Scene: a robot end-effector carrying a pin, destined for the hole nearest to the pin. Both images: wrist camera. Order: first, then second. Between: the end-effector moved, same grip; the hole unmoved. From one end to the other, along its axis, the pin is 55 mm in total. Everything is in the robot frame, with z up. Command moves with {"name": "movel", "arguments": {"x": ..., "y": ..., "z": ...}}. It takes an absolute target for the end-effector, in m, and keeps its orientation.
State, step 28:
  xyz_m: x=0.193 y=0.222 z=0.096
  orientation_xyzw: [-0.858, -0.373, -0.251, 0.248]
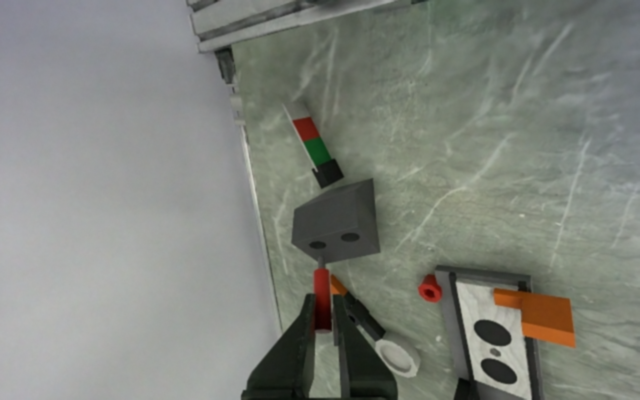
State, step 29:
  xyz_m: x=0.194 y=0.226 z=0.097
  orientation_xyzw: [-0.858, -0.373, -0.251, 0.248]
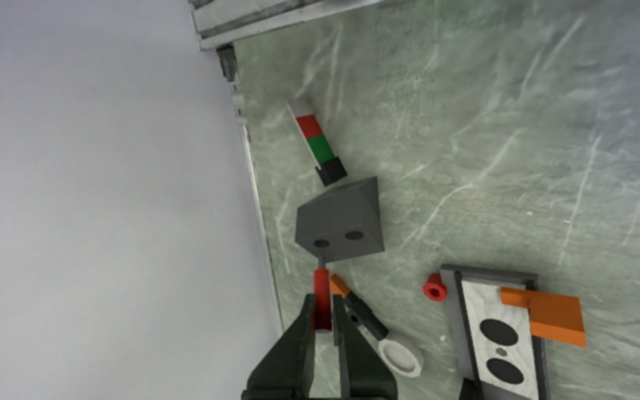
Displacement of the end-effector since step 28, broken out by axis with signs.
x=0.001 y=0.004 z=0.001

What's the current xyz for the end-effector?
x=0.194 y=0.226 z=0.097

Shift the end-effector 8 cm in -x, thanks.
{"name": "movel", "arguments": {"x": 0.114, "y": 0.226, "z": 0.097}}
